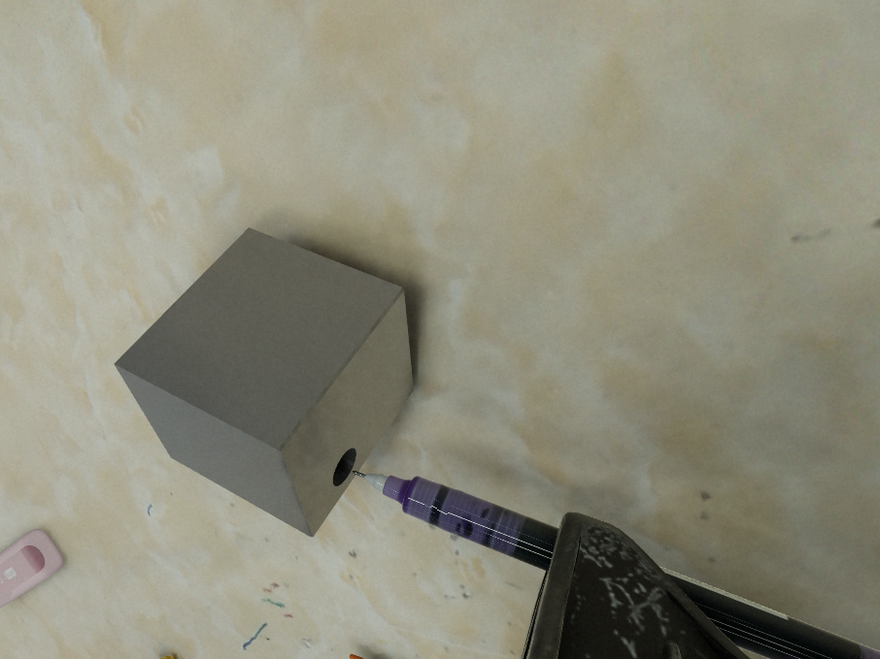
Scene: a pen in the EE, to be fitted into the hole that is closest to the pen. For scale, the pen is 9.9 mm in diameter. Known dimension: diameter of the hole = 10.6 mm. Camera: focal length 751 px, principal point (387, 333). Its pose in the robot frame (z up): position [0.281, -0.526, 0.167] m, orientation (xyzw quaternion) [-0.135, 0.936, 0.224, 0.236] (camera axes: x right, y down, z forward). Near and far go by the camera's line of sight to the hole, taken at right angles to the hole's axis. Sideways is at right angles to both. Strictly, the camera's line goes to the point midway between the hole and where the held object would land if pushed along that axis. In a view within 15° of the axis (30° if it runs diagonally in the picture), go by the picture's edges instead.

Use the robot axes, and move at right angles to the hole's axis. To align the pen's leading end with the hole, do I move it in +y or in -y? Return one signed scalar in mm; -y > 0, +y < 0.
-5.7
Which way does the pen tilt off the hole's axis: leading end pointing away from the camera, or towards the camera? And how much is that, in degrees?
towards, 6 degrees
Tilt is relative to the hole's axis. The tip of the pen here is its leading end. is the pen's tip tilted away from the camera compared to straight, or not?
no
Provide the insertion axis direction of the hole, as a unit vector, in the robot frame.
[1.00, 0.00, 0.00]
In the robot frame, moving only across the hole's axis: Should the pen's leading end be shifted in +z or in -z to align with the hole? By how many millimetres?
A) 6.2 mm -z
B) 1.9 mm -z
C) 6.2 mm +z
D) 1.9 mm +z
A
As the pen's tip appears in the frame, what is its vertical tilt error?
Tip tilted down
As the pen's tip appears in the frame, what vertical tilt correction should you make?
Tip tilted up
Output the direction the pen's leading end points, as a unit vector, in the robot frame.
[0.99, 0.00, 0.15]
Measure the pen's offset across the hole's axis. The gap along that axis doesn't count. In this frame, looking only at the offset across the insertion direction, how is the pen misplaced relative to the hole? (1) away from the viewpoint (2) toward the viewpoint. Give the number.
2
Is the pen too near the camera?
Yes
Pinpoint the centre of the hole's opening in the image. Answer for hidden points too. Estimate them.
(344, 467)
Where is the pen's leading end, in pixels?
(352, 471)
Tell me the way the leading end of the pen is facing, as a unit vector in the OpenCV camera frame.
[-0.92, -0.30, 0.26]
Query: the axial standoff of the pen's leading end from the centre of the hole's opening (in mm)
5.5 mm
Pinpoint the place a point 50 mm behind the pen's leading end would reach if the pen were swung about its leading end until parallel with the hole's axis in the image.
(546, 571)
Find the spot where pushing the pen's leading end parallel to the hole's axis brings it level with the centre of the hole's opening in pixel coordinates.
(333, 461)
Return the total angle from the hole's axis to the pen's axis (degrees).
9 degrees
